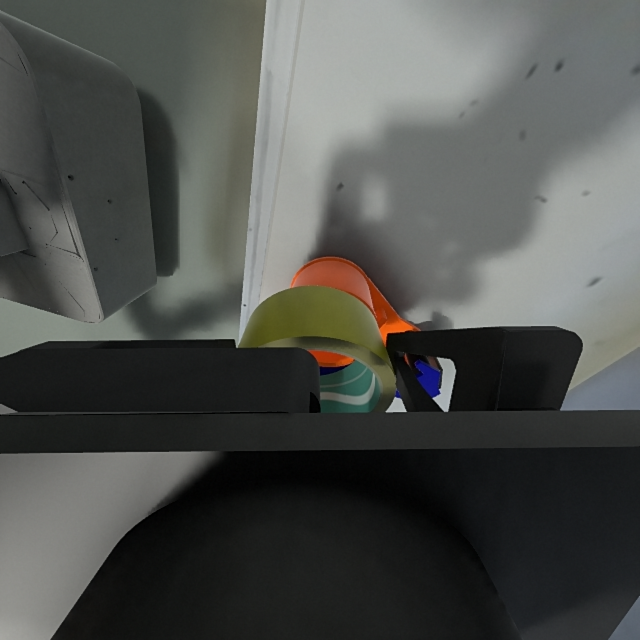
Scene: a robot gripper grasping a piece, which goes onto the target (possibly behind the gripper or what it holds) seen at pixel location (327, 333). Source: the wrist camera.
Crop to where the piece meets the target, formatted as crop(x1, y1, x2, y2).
crop(200, 180, 450, 430)
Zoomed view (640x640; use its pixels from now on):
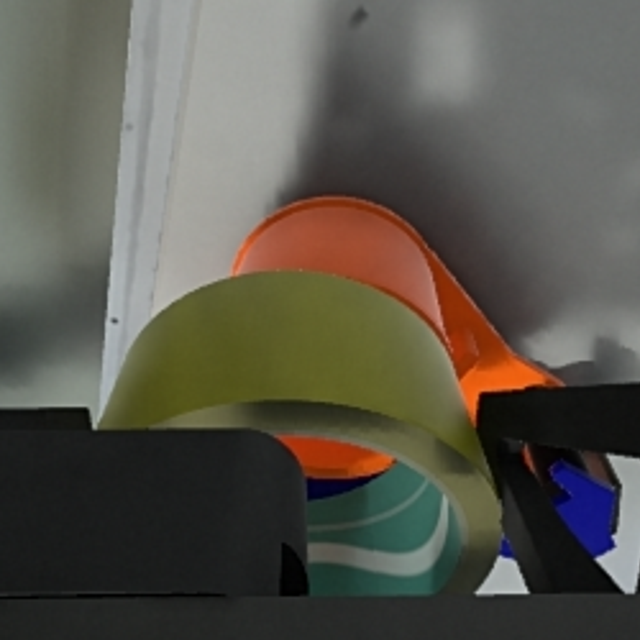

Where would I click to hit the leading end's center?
(288, 416)

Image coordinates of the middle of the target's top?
(325, 393)

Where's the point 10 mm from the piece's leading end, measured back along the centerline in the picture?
(288, 441)

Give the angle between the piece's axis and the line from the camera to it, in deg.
43°

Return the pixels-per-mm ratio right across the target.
3.5

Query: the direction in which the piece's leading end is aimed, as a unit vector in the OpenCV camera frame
[-0.01, -0.61, 0.79]

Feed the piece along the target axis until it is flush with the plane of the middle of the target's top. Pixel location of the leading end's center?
(291, 399)

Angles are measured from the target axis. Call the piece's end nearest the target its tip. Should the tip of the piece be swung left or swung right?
It should be swung right.

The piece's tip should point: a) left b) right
b

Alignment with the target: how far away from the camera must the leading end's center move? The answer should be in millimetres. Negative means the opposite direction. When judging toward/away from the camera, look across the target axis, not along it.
-4

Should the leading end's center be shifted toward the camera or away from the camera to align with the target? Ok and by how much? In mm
Toward, 4 mm

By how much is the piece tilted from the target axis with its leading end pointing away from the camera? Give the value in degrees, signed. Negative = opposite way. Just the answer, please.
-1

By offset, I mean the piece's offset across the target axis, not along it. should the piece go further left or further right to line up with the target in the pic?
further right

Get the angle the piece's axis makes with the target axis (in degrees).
6°

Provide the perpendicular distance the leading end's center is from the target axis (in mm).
10 mm
